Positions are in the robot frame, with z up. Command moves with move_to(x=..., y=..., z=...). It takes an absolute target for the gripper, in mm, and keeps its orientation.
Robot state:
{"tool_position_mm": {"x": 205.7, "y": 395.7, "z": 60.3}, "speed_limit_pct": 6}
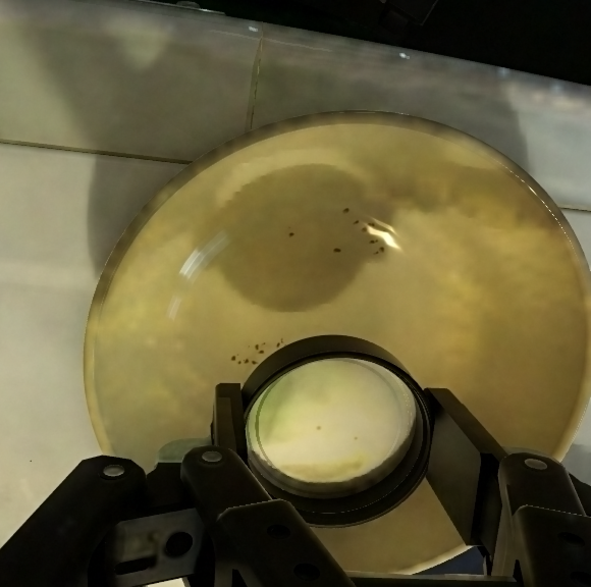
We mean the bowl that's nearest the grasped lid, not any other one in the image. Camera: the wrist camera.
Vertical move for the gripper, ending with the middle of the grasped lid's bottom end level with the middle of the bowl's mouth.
move_to(x=205.7, y=395.7, z=49.8)
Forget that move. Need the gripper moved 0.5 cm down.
move_to(x=205.7, y=395.7, z=55.3)
